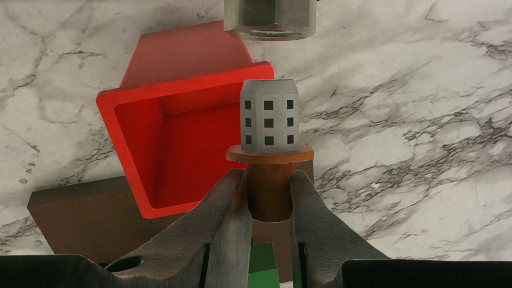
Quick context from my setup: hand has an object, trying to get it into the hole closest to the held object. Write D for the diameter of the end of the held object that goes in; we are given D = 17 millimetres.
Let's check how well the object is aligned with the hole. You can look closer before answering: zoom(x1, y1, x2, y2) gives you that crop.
zoom(140, 18, 410, 288)
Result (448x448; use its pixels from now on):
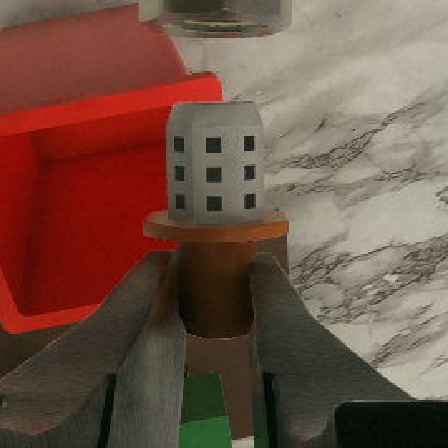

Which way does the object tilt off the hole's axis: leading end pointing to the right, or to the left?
left

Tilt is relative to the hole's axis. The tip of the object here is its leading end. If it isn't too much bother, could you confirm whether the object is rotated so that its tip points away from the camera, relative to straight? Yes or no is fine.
No

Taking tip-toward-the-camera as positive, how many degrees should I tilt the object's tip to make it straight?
-4 degrees

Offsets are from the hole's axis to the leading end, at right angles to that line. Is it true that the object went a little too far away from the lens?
No

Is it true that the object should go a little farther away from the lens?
Yes
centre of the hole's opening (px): (215, 29)
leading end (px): (214, 102)
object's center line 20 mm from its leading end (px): (216, 213)
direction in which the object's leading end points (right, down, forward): [-0.02, -0.99, -0.15]
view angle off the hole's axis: 81°
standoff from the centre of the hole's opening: 13 mm
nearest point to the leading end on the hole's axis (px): (214, 103)
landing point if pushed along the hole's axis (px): (216, 25)
